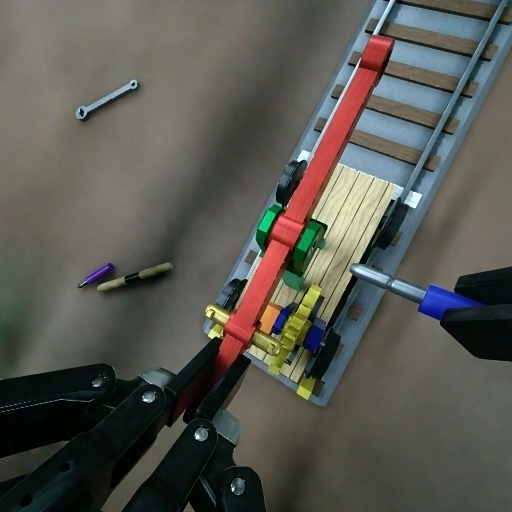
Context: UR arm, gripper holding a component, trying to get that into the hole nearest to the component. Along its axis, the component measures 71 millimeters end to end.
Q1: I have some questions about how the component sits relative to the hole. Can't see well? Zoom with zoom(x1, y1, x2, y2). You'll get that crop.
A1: zoom(280, 210, 430, 360)
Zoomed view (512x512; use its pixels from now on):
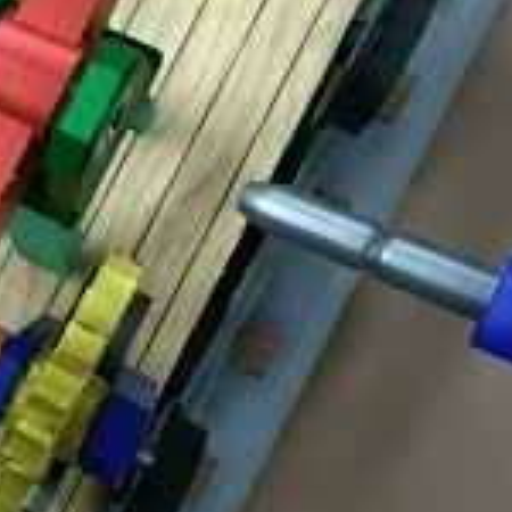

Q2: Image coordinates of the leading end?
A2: (243,195)

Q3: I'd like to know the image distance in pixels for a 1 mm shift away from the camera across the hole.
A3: 0.7

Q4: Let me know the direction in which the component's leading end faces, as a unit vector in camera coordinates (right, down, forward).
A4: [-0.79, -0.37, 0.49]

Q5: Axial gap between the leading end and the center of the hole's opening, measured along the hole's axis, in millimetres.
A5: 20.2 mm

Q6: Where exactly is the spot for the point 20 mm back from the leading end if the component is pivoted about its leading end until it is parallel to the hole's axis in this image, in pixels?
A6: (387,263)

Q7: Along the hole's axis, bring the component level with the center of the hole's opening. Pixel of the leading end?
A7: (109,132)

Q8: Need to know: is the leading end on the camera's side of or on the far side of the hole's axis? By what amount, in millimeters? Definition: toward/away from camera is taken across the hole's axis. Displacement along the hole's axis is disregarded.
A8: Hard to tell from this view: somewhere between 3.0 mm to the camera's side and 17.0 mm to the far side. A closer look or another angle would help.

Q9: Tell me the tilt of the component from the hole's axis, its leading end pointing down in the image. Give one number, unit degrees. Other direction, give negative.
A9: 3.2

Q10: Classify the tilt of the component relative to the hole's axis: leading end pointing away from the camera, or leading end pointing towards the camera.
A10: Away
